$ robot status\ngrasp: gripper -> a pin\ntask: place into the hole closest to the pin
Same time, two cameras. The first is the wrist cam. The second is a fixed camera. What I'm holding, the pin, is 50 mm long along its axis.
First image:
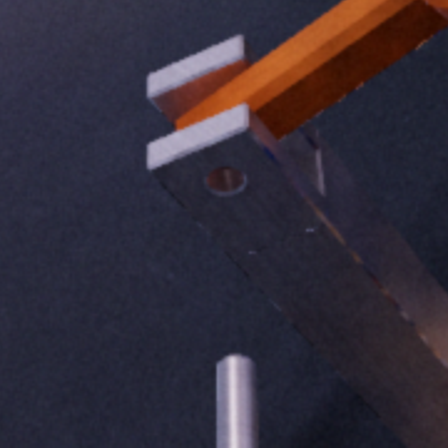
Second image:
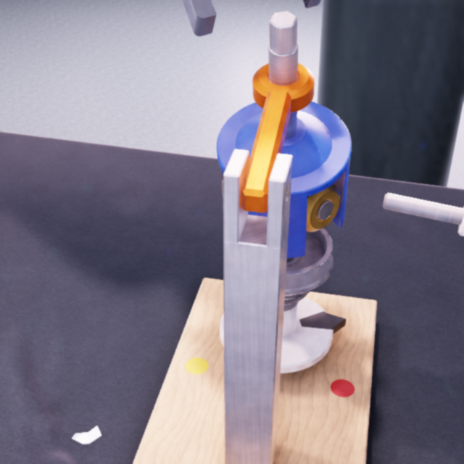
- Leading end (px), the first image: (236, 361)
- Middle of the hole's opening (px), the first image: (225, 180)
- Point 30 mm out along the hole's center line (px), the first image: (232, 334)
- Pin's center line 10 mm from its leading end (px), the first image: (237, 425)
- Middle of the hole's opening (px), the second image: (287, 191)
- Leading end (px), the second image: (383, 200)
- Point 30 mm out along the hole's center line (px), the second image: (369, 200)
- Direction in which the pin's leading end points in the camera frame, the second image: [-0.96, -0.22, 0.18]
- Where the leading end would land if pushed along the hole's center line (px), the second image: (287, 189)
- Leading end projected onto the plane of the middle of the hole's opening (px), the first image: (227, 178)

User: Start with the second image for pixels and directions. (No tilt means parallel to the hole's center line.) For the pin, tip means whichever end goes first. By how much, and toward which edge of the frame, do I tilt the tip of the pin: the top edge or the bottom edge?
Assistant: 5° toward the bottom edge

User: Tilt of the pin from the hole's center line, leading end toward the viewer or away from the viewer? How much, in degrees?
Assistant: Away, 1°

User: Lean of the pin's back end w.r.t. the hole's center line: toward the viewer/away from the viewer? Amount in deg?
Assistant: Toward, 1°

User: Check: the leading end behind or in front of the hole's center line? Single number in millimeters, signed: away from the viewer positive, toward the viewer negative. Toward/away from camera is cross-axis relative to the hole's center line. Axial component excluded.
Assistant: 0
